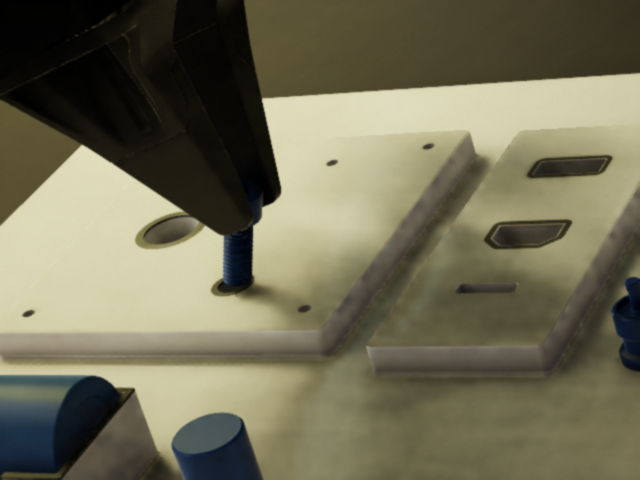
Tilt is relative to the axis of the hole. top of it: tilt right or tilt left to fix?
left
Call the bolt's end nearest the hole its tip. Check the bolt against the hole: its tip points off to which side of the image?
Left
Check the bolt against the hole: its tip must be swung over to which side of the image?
Right
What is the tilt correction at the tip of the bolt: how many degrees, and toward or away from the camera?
8° toward the camera
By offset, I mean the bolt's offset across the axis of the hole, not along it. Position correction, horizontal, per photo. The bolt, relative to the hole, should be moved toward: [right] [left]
Left
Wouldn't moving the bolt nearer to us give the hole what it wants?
No
